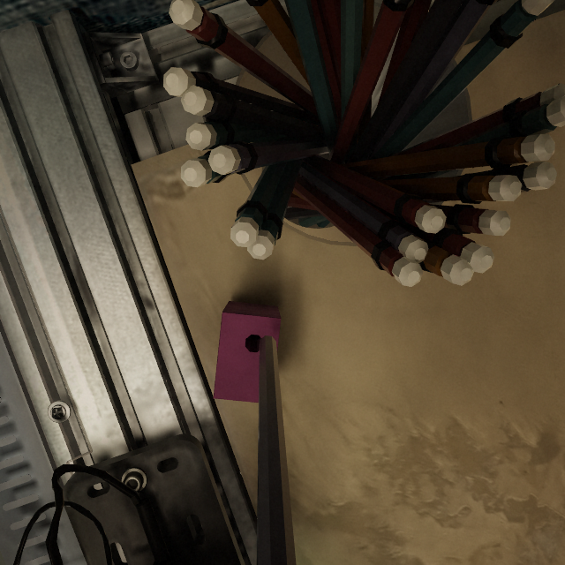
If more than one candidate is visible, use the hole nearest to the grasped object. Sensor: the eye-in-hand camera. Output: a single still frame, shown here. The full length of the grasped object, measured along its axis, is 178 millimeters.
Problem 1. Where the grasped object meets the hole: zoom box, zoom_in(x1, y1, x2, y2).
zoom_in(220, 300, 320, 400)
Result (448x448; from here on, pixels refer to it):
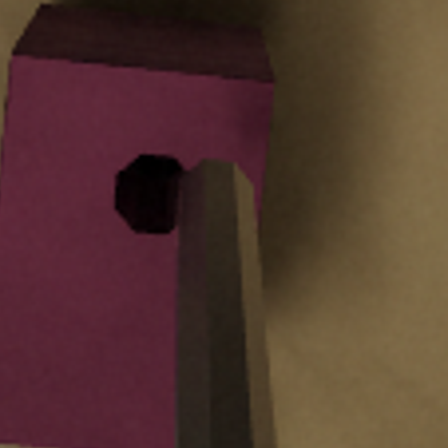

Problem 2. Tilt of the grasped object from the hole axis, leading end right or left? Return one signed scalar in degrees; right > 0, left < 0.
0

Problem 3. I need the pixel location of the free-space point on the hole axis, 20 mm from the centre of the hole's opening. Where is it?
(151, 228)

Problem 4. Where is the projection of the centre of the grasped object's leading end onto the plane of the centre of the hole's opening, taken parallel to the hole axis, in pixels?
(212, 167)

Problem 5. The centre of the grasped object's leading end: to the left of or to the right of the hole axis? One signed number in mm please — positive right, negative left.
5.7

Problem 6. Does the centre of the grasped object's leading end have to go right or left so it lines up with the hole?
Left

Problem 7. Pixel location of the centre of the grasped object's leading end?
(214, 193)

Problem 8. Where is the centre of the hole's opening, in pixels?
(154, 194)

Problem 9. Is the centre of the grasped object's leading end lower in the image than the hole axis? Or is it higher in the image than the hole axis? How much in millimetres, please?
2.7 mm higher

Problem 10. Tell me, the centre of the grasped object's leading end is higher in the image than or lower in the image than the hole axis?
Higher

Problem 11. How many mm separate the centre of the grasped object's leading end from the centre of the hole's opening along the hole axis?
Unclear from nearly end-on: roughly 0 to 26 mm. A look from the side would settle it.

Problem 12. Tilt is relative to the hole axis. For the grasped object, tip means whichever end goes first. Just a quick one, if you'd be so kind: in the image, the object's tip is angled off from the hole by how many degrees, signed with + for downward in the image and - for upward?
-7°

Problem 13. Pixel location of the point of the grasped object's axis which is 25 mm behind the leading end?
(217, 274)

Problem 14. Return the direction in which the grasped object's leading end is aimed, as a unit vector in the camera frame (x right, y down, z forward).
[-0.03, -0.17, 0.98]

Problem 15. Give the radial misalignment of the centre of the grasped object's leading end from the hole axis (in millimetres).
6.3
